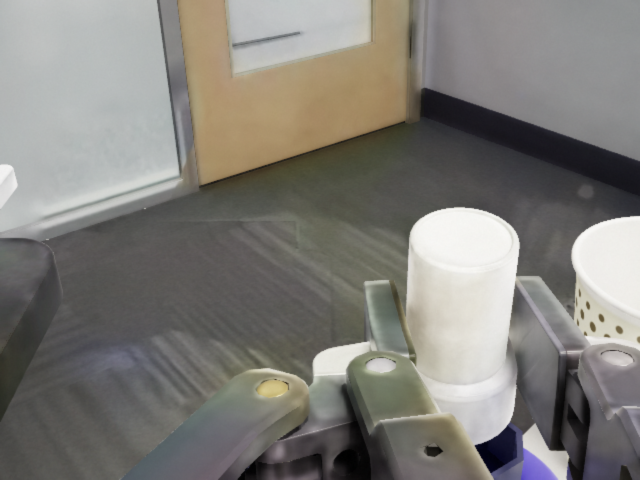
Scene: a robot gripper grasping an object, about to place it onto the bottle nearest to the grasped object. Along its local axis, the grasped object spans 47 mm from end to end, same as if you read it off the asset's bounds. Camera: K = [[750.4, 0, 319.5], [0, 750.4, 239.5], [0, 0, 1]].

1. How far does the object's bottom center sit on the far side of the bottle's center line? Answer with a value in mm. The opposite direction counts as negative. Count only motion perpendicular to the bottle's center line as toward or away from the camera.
+8

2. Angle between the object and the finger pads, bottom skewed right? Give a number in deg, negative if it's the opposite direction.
+1

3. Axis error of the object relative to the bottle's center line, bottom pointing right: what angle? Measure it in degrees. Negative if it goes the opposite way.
-1

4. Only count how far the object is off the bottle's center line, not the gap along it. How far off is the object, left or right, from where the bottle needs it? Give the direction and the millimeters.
6 mm left

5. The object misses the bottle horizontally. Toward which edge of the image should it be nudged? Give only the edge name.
right

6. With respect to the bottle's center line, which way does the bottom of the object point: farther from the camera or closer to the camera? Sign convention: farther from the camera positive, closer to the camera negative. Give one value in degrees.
+7
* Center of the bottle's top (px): (473, 439)
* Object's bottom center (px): (450, 398)
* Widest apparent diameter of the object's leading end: 126 px
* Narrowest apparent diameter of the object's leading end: 92 px
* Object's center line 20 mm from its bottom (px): (455, 335)
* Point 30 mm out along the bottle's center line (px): (484, 332)
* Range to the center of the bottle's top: 17.9 cm
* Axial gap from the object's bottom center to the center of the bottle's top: 4 mm
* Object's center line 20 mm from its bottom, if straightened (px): (455, 328)
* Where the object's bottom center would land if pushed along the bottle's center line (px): (449, 412)
